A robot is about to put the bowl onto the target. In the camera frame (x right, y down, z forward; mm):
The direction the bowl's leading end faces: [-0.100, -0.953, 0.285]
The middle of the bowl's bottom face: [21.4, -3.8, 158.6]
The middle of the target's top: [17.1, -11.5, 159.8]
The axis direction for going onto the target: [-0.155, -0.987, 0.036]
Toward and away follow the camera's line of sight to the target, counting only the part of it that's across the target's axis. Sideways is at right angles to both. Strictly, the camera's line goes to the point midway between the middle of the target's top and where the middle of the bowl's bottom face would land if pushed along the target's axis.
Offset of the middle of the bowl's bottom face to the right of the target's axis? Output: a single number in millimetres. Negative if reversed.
3.2

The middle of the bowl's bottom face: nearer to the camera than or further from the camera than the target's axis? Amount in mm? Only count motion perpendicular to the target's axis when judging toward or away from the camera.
Nearer, 0.5 mm

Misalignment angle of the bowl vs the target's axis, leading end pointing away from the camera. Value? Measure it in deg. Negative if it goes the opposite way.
15

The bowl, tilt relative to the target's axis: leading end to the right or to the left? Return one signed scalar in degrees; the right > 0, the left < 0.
1
